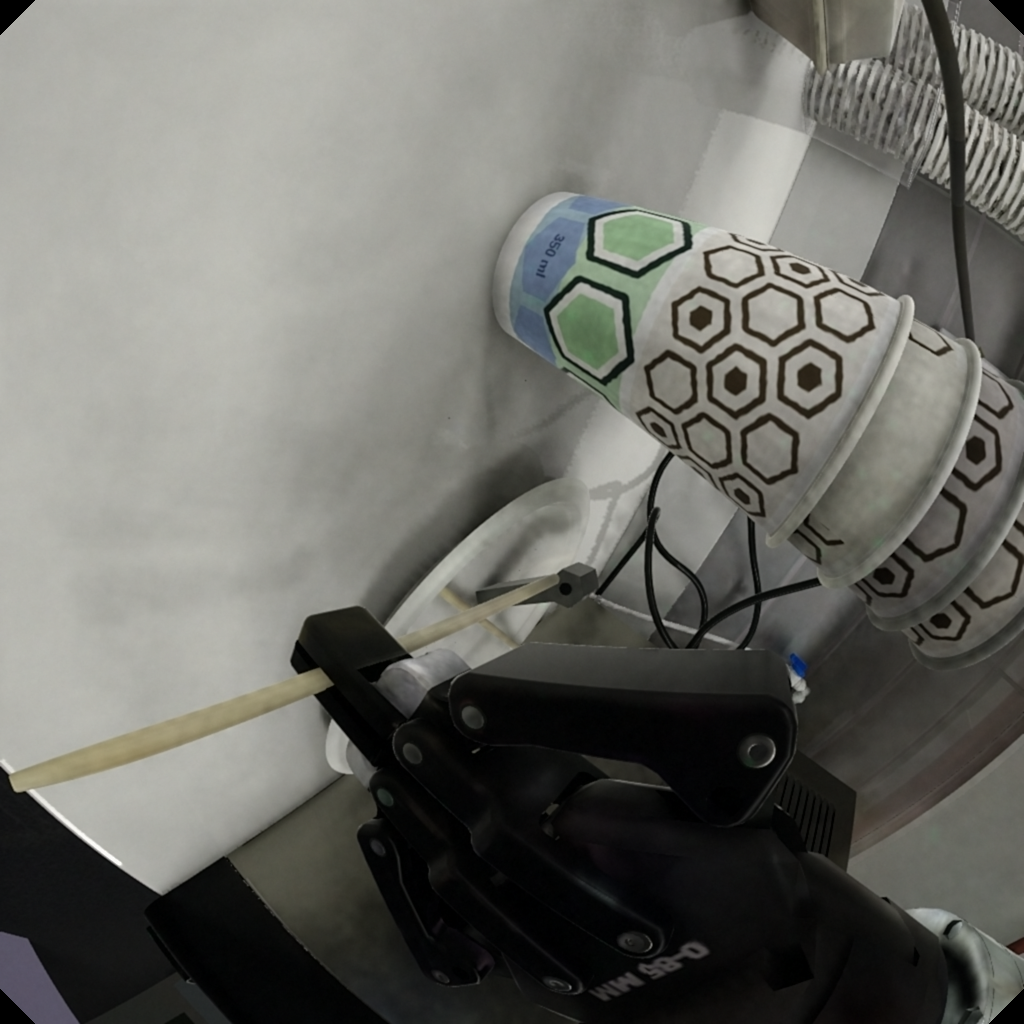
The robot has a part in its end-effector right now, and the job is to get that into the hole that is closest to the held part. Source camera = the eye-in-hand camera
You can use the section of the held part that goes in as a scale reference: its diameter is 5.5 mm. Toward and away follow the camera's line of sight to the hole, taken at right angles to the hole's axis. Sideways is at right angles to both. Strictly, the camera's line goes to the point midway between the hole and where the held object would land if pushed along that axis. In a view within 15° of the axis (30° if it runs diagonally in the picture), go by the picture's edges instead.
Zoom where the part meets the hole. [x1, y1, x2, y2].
[540, 520, 640, 620]
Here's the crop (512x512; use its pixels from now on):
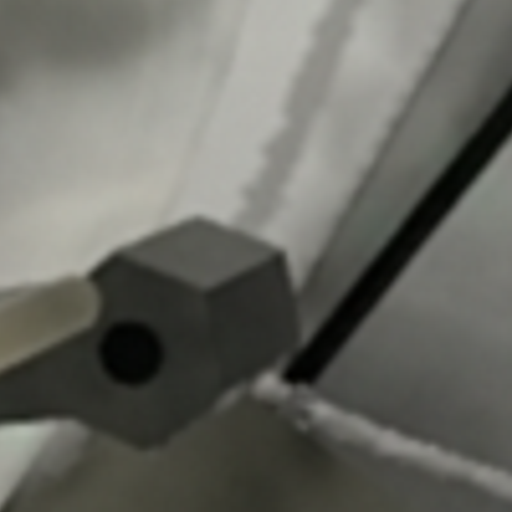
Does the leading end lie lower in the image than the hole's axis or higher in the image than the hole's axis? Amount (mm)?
Higher, 7.3 mm
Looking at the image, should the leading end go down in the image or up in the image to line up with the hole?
Down
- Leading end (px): (75, 301)
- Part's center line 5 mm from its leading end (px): (54, 310)
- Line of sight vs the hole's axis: 23.6°
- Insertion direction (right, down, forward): [0.46, -0.04, 0.89]
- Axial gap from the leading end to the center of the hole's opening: 28.1 mm
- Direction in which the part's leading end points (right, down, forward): [0.46, -0.05, 0.89]
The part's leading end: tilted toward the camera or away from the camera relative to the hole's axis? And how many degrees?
Toward, 0.4°
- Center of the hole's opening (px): (130, 353)
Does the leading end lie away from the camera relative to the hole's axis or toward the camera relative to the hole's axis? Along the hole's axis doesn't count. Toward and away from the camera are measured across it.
Toward
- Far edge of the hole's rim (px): (102, 367)
